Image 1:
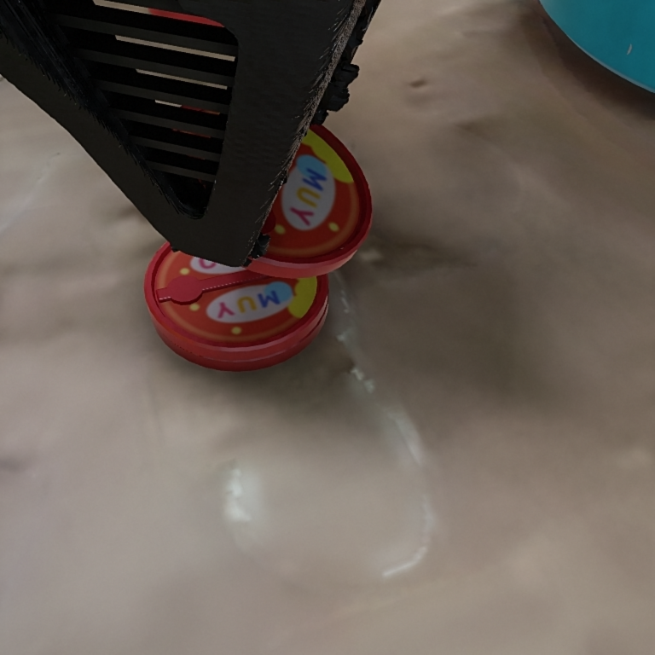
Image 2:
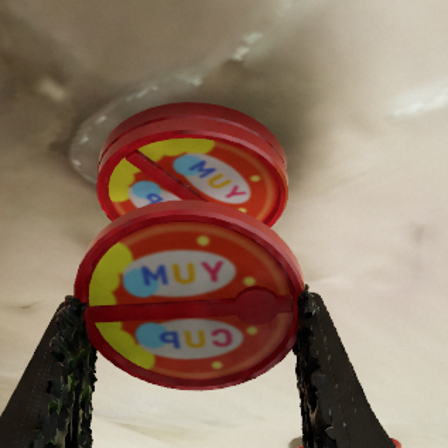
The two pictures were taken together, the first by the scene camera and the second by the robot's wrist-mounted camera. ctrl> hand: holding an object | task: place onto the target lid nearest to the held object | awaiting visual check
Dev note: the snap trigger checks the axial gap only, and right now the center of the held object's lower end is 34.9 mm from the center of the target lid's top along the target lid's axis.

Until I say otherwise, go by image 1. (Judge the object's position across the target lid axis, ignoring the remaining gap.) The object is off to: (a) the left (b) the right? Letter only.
b

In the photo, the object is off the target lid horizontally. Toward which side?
The right side

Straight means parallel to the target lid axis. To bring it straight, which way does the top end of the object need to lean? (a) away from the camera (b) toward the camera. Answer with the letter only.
a

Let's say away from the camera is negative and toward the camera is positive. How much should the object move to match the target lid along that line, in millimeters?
-5.1 mm

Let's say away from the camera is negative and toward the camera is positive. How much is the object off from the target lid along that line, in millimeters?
+5.1 mm

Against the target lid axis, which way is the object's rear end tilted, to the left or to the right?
right

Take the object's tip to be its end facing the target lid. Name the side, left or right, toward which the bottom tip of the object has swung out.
left
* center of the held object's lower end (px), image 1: [267, 185]
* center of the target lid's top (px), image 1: [237, 276]
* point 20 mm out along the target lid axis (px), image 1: [234, 221]
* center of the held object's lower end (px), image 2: [189, 298]
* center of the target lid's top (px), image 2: [191, 200]
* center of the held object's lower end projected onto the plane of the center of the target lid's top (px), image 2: [195, 176]
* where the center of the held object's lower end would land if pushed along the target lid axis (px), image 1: [268, 289]

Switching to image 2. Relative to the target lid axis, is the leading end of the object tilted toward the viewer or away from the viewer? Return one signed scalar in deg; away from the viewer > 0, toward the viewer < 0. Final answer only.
21

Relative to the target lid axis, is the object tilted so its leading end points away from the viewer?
yes

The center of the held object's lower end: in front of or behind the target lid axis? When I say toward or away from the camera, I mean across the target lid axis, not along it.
in front

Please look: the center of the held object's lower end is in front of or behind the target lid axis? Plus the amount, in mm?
in front, 9.6 mm
